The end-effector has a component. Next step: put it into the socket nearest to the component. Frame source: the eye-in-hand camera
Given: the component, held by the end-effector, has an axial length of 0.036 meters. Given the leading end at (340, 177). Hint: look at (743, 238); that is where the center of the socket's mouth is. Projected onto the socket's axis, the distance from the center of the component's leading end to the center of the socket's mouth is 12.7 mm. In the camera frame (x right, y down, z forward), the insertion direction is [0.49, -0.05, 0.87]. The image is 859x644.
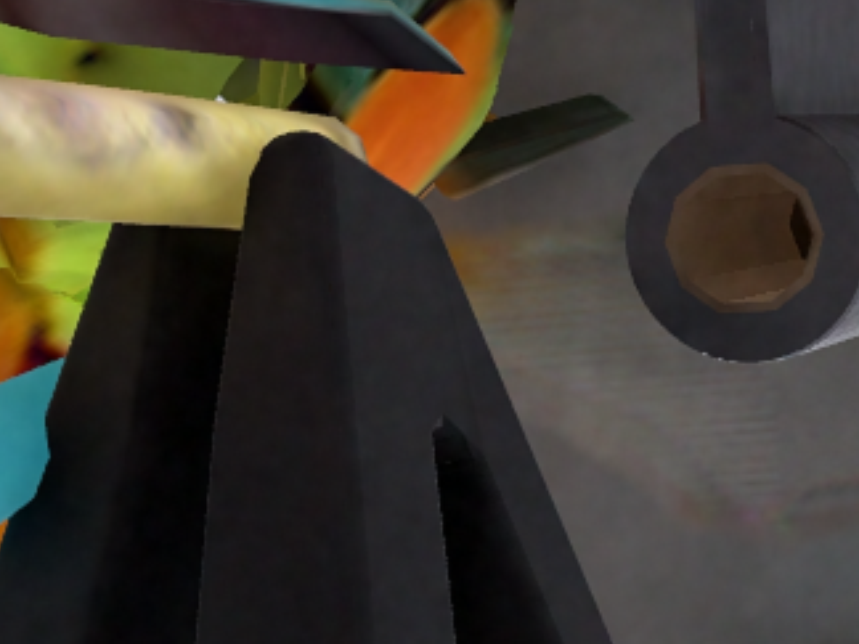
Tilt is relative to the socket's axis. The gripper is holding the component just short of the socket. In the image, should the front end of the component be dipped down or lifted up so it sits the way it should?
up
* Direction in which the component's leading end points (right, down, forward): [0.60, 0.03, 0.80]
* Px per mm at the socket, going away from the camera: 17.7
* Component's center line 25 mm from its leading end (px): (19, 150)
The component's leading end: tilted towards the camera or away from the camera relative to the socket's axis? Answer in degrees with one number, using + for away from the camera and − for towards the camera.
-7
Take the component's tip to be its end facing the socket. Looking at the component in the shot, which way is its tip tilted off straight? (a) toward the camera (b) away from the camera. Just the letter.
a
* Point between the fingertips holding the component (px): (278, 182)
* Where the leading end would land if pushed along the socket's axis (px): (441, 171)
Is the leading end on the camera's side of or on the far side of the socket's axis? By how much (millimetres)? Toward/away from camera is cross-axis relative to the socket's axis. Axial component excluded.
Far side, 17.7 mm
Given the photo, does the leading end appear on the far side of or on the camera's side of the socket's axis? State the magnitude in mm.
Far side, 17.7 mm
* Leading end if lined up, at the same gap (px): (663, 251)
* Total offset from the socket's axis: 18.6 mm
